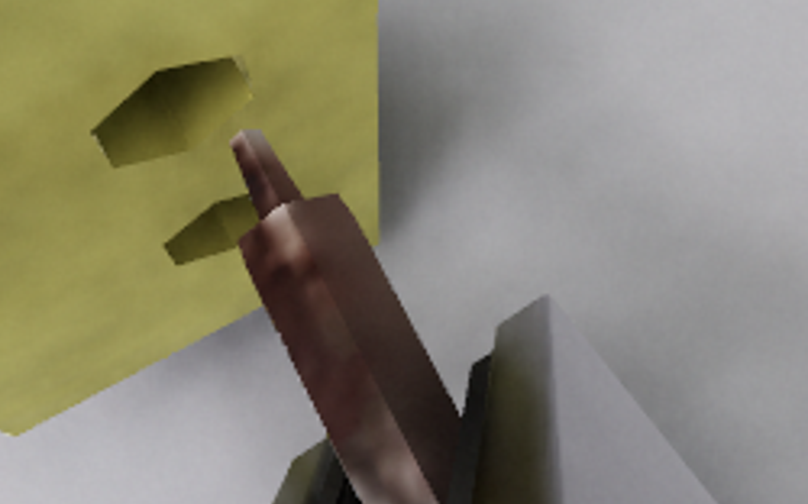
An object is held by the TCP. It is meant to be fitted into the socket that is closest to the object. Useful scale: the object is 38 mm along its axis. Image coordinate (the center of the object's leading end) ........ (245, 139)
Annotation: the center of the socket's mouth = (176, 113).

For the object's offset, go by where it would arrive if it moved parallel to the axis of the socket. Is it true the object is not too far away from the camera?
No
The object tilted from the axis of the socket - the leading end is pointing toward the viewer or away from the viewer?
Away
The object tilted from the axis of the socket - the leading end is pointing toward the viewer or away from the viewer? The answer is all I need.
Away
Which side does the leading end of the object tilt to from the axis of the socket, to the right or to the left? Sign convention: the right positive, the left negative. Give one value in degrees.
+2.4
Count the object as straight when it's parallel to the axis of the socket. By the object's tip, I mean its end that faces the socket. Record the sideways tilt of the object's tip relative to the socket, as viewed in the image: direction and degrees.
Right, 2.4°
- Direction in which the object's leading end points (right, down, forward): [-0.44, -0.86, 0.25]
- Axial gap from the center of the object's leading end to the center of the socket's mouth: 1.9 mm
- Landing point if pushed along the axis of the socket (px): (231, 115)
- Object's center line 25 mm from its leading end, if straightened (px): (437, 479)
